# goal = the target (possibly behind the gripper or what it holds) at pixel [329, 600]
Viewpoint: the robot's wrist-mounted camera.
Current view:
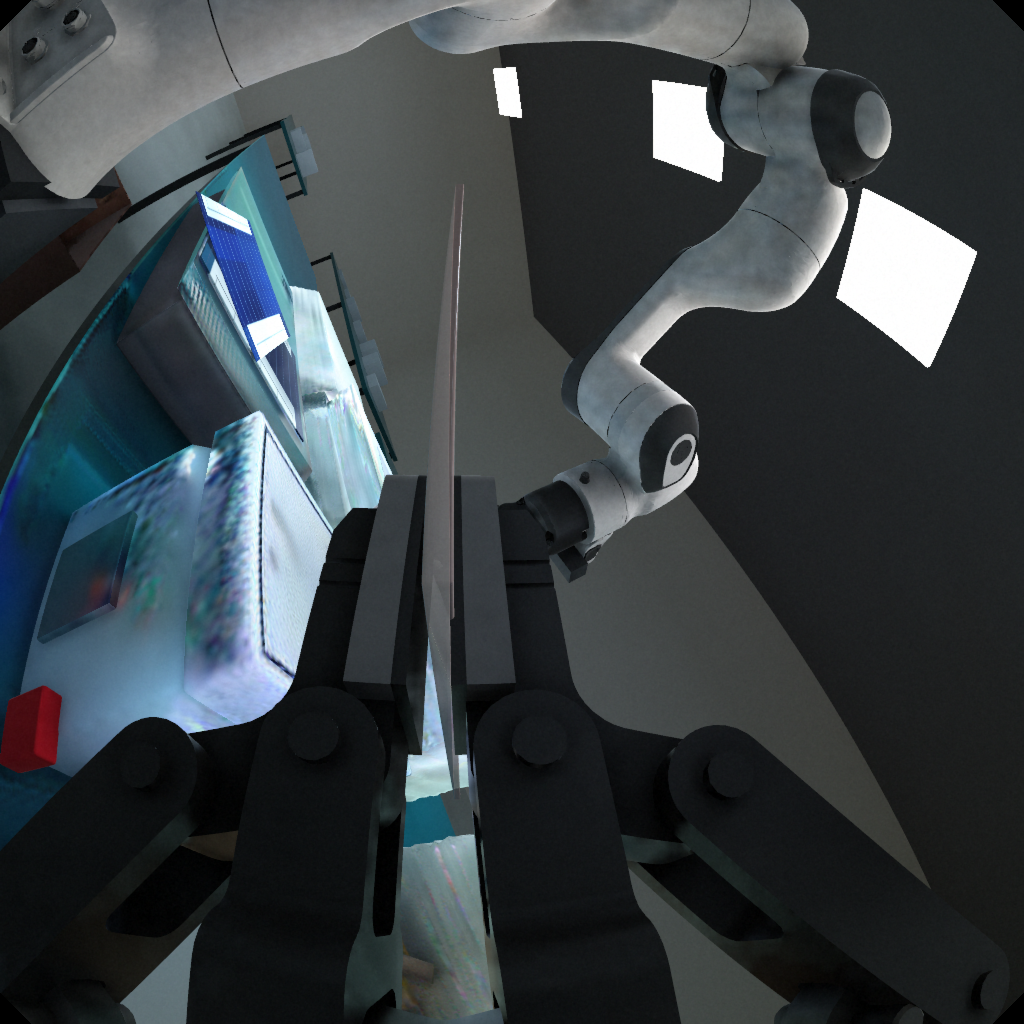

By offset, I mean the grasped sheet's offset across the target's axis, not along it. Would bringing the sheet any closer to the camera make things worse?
Yes

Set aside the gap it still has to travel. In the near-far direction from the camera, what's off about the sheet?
It's too near the camera.

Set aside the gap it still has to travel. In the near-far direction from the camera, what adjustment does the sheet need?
Move it farther from the camera.

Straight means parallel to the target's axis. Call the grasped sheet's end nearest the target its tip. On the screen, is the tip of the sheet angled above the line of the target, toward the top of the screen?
Yes

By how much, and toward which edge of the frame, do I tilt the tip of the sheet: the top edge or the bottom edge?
22° toward the bottom edge

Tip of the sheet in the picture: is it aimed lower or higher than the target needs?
higher

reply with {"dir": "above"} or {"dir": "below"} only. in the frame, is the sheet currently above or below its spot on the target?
{"dir": "above"}
